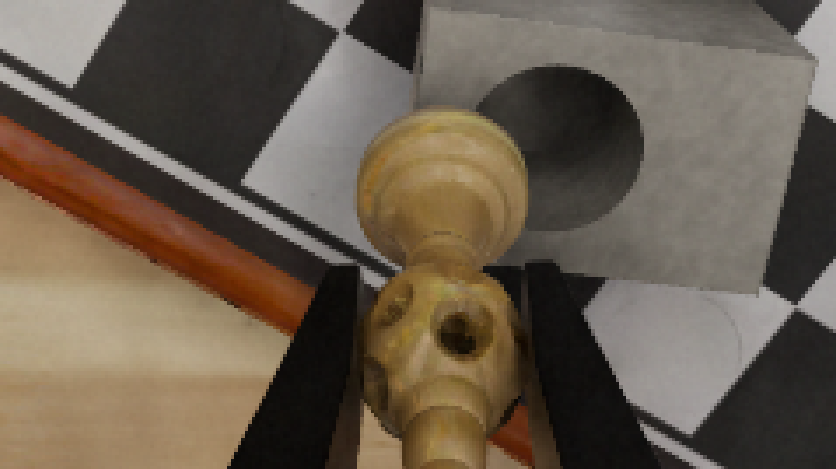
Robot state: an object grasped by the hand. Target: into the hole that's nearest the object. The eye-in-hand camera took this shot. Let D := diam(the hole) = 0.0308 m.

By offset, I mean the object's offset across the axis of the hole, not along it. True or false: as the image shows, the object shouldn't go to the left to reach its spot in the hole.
True
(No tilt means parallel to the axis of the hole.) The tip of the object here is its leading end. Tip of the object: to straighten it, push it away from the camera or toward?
Away
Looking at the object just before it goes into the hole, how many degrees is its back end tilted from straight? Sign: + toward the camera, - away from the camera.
-5°
